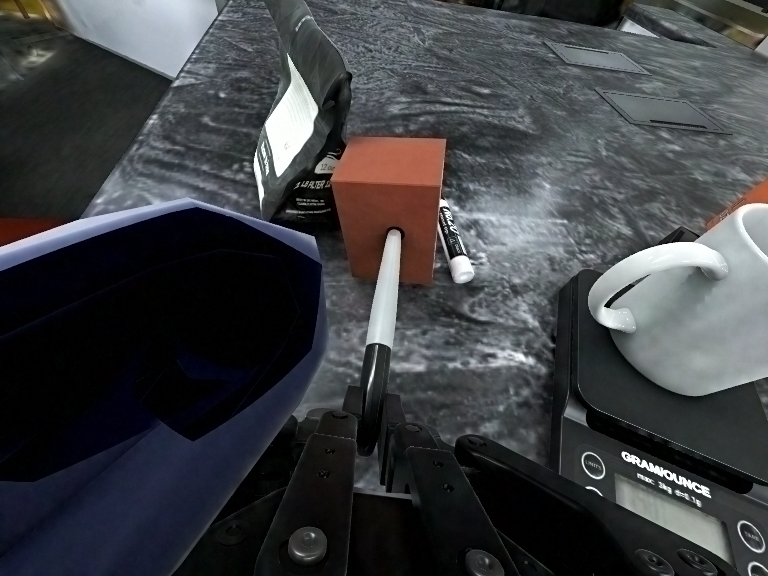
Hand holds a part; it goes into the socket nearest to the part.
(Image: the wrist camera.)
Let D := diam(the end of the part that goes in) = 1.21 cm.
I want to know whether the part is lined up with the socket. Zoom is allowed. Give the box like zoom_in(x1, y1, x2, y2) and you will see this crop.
zoom_in(360, 190, 460, 290)
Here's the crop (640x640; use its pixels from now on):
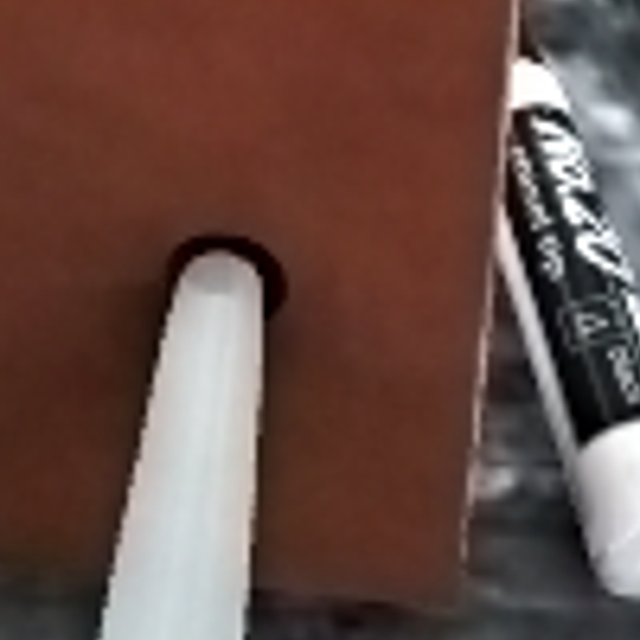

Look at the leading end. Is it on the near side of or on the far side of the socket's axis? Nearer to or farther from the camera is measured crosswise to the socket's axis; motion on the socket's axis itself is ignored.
near side

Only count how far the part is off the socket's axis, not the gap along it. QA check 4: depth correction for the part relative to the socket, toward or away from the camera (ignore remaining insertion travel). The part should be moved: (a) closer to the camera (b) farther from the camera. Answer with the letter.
b

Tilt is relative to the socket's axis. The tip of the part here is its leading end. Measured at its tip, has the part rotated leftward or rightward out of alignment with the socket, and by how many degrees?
Leftward, 4°

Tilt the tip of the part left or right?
Right

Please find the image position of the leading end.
(223, 270)

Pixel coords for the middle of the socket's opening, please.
(225, 281)

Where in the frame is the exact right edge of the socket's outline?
(285, 295)

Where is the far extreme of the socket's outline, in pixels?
(215, 325)

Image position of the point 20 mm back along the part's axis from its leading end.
(204, 406)

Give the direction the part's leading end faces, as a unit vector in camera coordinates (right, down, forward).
[0.12, -0.79, 0.60]

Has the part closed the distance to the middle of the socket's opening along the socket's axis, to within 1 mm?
yes

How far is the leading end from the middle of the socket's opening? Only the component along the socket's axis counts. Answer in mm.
0.2 mm

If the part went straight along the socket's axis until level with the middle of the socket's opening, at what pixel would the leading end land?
(223, 268)

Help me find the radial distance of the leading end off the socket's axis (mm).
1.8
